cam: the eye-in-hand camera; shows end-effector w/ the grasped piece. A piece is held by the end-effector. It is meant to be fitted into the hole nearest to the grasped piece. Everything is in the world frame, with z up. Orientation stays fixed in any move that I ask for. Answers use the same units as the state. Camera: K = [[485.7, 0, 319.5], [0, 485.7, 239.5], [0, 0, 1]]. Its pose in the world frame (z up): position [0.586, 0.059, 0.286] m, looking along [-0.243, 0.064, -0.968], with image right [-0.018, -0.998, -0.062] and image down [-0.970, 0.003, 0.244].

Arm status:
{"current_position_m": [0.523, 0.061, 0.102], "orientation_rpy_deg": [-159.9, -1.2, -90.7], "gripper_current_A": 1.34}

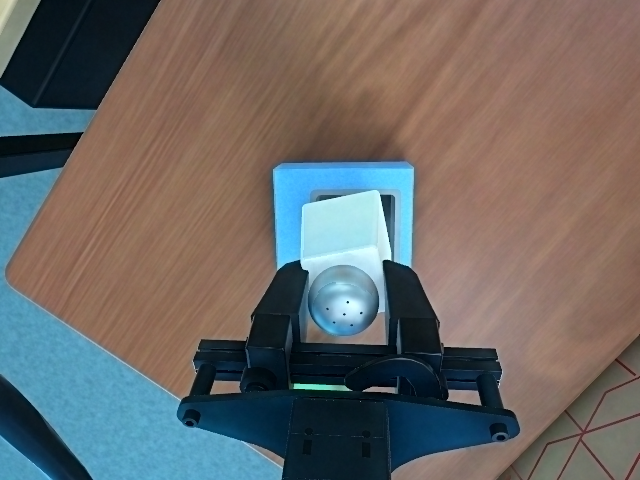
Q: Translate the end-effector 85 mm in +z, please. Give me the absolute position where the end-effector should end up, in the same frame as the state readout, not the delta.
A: [0.523, 0.061, 0.187]
